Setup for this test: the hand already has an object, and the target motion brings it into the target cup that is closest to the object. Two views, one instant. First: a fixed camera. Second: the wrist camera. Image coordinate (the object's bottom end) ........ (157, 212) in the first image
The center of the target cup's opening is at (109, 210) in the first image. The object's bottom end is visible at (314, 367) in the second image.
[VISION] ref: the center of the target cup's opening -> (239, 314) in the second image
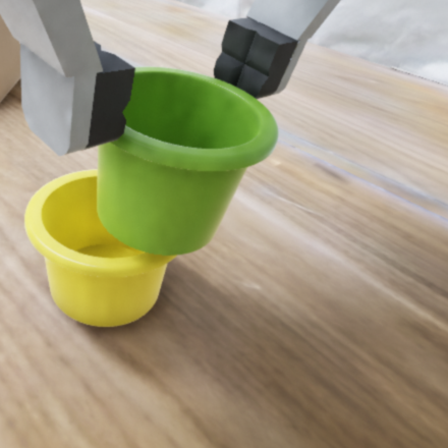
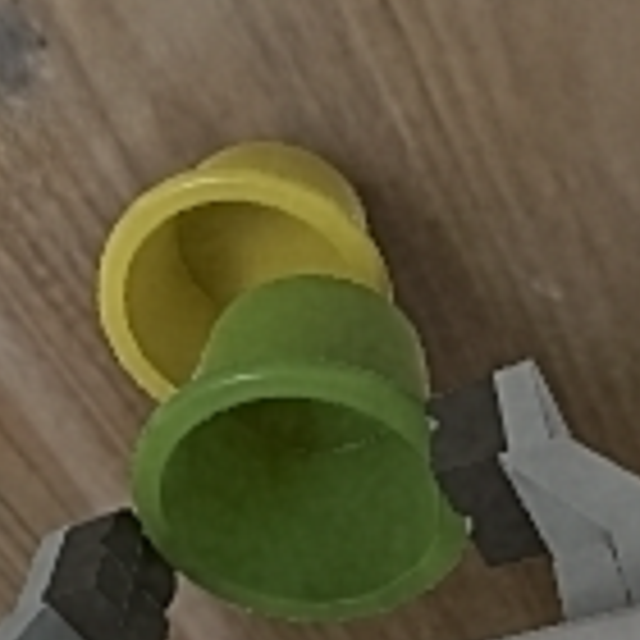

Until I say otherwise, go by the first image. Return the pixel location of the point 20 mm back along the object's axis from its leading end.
(170, 159)

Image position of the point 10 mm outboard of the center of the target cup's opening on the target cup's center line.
(110, 185)

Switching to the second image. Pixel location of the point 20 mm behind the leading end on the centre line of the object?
(306, 438)

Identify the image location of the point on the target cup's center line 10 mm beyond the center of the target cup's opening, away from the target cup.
(229, 341)

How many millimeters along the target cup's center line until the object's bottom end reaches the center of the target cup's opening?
4.1 mm

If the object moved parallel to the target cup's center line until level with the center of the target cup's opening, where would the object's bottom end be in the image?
(316, 355)

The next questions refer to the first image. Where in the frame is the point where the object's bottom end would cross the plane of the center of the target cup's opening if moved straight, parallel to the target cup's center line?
(156, 222)

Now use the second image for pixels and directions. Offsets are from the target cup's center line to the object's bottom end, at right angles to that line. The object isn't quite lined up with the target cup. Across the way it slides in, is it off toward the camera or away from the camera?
away

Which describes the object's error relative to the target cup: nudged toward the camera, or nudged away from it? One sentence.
It's nudged away from the camera.

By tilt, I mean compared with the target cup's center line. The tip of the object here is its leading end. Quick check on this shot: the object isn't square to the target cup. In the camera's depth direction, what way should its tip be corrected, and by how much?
Away from the camera, 2.6°

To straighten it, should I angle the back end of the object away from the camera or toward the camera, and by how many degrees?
Toward the camera, 2.6 degrees

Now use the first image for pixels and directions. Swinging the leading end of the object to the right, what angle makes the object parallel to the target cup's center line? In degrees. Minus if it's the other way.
3.2

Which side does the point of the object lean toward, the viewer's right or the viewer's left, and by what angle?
The viewer's left, 3.2°
